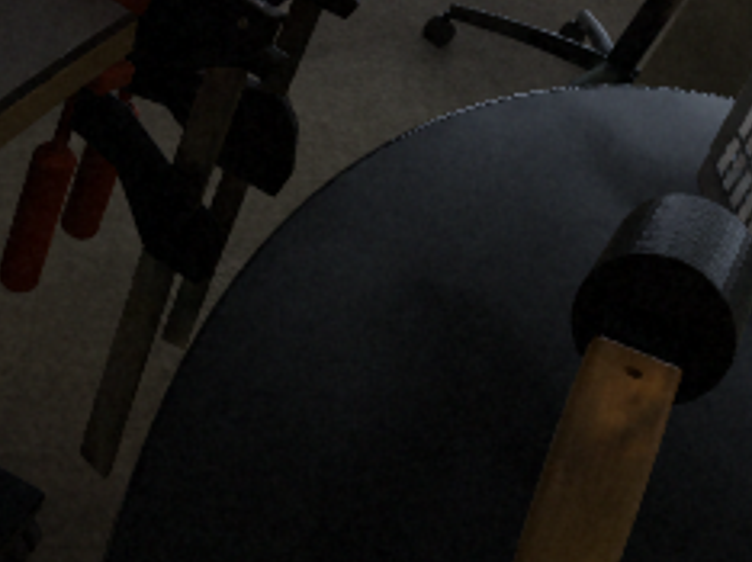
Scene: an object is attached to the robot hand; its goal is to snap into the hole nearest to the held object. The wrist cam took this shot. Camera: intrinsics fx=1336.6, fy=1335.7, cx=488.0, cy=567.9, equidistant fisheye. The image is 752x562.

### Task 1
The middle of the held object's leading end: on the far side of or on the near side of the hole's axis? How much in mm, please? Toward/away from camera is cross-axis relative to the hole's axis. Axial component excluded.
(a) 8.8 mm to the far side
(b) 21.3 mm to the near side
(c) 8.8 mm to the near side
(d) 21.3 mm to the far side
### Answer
a
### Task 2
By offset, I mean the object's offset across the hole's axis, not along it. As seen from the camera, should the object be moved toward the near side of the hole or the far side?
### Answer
near
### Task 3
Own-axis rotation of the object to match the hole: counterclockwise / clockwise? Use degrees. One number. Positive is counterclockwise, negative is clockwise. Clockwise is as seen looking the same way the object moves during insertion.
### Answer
2
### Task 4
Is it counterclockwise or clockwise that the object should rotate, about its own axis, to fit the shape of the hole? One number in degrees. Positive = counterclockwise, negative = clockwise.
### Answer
2
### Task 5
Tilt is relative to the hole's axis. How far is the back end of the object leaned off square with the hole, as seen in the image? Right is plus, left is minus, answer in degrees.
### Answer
4°
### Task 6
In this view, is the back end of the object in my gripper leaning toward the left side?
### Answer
No
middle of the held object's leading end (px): [634, 360]
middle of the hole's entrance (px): [652, 331]
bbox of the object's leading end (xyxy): [587, 334, 682, 386]
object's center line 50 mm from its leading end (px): [601, 461]
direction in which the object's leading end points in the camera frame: [0.25, -0.61, 0.75]
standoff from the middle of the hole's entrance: 3.2 mm
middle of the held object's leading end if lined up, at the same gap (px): [649, 337]
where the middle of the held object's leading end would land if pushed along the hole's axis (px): [636, 355]
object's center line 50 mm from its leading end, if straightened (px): [586, 454]
